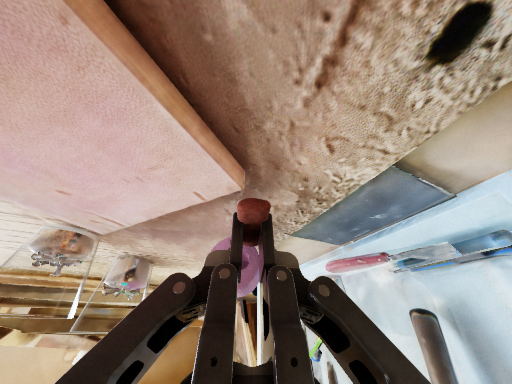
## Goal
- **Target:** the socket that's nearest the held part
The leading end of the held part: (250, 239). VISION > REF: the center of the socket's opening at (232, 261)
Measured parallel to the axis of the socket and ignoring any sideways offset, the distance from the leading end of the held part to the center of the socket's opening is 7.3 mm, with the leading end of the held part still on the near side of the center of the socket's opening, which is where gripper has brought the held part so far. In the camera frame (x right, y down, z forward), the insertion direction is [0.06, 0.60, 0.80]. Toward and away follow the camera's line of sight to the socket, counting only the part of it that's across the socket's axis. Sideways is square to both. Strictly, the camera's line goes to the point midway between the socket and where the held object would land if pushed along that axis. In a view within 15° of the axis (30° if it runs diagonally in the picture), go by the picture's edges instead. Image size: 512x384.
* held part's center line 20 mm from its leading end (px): (251, 224)
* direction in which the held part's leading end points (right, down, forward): [-0.08, 0.70, 0.71]
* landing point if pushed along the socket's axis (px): (251, 243)
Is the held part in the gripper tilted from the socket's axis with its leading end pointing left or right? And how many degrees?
left, 10°
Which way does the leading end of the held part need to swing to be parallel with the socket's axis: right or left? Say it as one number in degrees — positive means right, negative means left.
10
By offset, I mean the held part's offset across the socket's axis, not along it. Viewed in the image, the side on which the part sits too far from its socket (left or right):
Right
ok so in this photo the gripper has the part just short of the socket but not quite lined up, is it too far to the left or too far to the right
too far to the right
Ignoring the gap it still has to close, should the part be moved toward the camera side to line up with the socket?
Yes
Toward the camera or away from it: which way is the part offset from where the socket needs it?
Away
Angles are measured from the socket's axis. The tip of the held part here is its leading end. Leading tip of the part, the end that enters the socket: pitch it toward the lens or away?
Away
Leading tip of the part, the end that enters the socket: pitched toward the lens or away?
Toward the lens
